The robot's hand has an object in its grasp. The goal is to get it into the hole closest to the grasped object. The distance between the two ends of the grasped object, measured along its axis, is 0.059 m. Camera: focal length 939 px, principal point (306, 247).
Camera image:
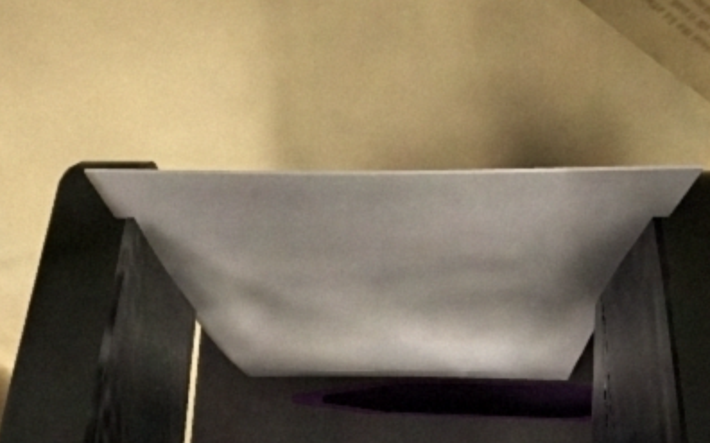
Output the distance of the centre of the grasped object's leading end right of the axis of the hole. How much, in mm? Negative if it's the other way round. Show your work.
Leading end at (404, 376), hole at (484, 399)
Gap along the axis ≈ 1.7 mm
Pushed straight in, it lands at (404, 381)
Its miss has a component of 81.6 px left
Scale that way ≈ 8.46 px/mm
Offset = 81.6 / 8.46 = 9.6 mm
So: -9.6
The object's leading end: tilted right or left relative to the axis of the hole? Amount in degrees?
Right, 2 degrees
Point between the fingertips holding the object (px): (391, 229)
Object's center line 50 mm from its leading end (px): (378, 222)
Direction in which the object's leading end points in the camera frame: [0.13, 0.34, 0.93]
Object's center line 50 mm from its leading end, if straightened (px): (408, 163)
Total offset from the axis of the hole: 9.7 mm
